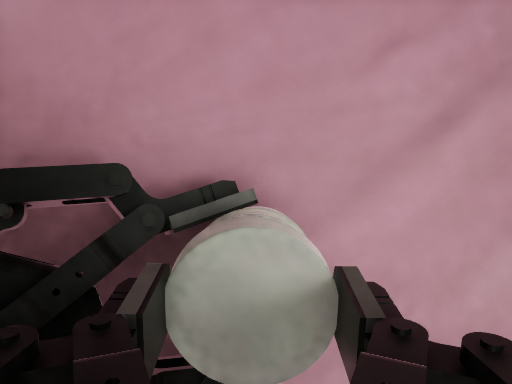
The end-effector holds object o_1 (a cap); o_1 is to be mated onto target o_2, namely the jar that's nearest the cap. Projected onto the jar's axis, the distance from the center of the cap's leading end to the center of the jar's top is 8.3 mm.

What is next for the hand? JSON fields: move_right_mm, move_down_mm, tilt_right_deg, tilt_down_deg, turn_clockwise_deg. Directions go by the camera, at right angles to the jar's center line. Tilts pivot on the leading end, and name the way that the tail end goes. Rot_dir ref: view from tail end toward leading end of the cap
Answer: {"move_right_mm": 0.2, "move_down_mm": -3.6, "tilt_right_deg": 1, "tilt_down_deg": -14, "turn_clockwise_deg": 0}
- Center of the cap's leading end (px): (250, 292)
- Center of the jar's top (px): (251, 277)
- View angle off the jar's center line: 10.1°
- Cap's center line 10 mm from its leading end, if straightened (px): (250, 299)
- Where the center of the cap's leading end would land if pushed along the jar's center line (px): (250, 287)
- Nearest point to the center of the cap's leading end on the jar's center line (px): (251, 282)
